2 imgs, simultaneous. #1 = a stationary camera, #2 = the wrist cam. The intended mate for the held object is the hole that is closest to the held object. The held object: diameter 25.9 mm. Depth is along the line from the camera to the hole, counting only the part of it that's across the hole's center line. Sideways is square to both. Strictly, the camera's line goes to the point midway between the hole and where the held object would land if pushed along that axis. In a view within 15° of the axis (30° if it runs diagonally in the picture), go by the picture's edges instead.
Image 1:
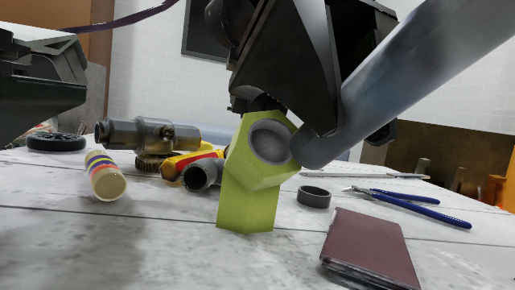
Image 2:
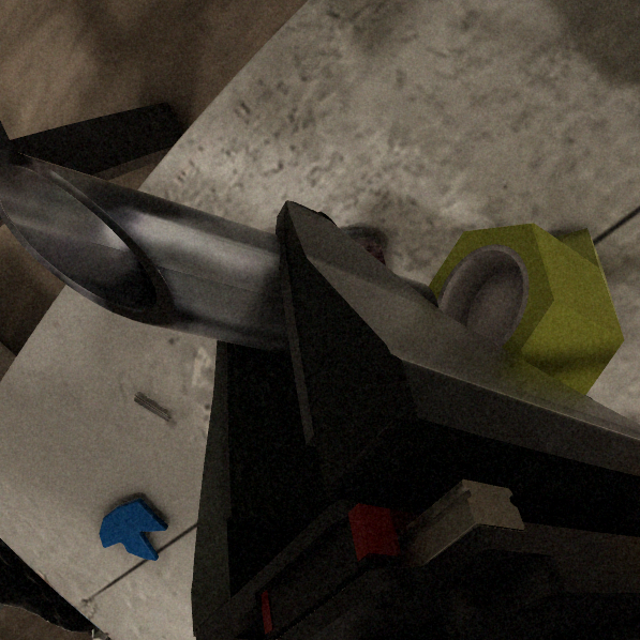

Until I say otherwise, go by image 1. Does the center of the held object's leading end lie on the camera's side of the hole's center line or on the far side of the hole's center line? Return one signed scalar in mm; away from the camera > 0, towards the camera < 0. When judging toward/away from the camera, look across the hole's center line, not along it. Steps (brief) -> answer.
Image 1: leading end at (308, 150), hole at (272, 140)
Image 2: leading end at (405, 328), hole at (479, 301)
Let g be the gap along the axis, d the offset away from image 1's camera, and s the offset downward in image 1
s ≈ 18.6 mm
In image 1 it looks 9.3 mm out along the axis: 0.56 g + 0.82 d - 0.09 s = 9.3
In image 2 it looks 14.2 mm out along the axis: 0.73 g - 0.22 d + 0.65 s = 14.2
Solving: g = 5.7 mm, d = 9.5 mm
=> 9.5
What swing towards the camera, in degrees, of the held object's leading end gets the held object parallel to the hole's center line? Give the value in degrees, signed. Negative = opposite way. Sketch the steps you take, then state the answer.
If it were straight, the held object would be seen about 38° from end-on
It's seen about 44° from end-on
Its rear end leans 44 - 38 = 6° away from the camera, so its leading end points towards the camera
=> -6
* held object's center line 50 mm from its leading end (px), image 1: (371, 96)
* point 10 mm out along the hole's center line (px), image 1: (279, 133)
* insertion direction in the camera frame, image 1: [-0.31, 0.41, 0.86]
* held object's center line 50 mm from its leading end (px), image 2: (237, 283)
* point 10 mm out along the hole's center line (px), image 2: (452, 288)
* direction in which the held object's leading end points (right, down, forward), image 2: [0.71, 0.21, 0.68]
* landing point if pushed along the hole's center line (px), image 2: (421, 334)
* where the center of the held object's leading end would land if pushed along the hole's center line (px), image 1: (303, 153)
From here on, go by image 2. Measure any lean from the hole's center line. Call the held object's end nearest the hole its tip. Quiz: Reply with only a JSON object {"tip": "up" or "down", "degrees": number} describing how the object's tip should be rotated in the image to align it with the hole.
{"tip": "down", "degrees": 6}
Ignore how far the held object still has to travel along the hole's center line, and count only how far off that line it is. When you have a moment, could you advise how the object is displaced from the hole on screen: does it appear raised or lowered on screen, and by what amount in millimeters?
Lowered, 14.1 mm
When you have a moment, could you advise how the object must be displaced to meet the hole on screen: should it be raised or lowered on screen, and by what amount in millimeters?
Raised, 14.1 mm
